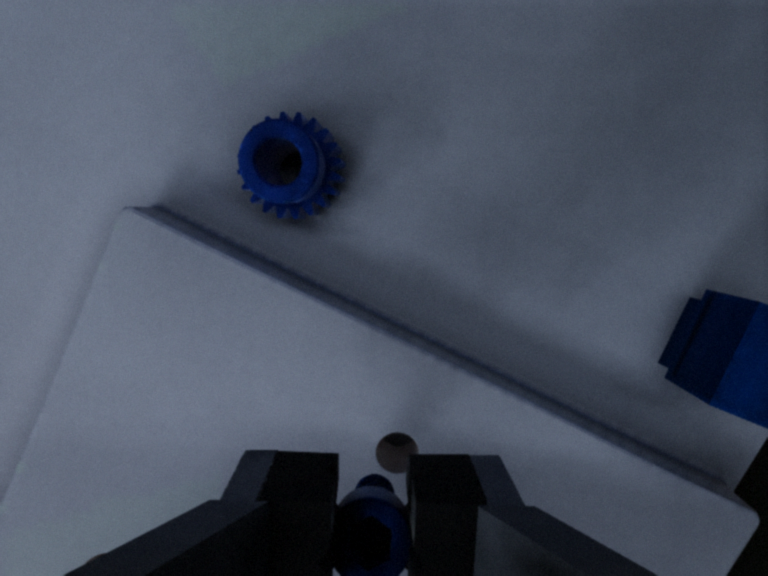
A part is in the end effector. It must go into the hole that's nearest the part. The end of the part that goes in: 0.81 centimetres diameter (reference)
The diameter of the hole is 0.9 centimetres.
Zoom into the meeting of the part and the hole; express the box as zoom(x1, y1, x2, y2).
zoom(260, 356, 480, 576)
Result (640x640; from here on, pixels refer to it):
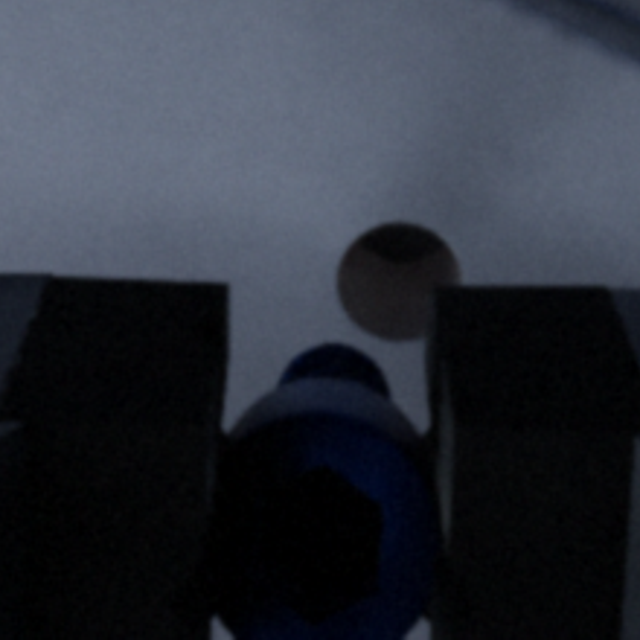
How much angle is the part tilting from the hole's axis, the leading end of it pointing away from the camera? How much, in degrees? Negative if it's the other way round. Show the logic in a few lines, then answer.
If it were straight, the part would be seen about 28° from end-on
It's seen about 13° from end-on
Its rear end leans 28 - 13 = 15° closer to the camera, so its leading end points farther from the camera
Answer: 15
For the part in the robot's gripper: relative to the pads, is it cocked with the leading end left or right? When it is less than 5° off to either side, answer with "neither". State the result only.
neither
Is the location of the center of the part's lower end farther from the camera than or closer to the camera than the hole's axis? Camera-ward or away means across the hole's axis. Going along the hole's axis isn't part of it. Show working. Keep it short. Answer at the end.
Leading end at [333, 402], hole at [399, 282]
Gap along the axis ≈ 11.1 mm
Pushed straight in, it lands at [342, 327]
Its miss has a component of 49.6 px farther from the camera
Scale that way ≈ 12.78 px/mm
Offset = 49.6 / 12.78 = 3.9 mm
Answer: farther
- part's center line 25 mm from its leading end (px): [322, 522]
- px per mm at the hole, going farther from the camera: 12.8
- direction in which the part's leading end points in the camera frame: [0.01, 0.13, 0.99]
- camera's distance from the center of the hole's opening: 12.3 cm
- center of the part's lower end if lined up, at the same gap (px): [397, 353]
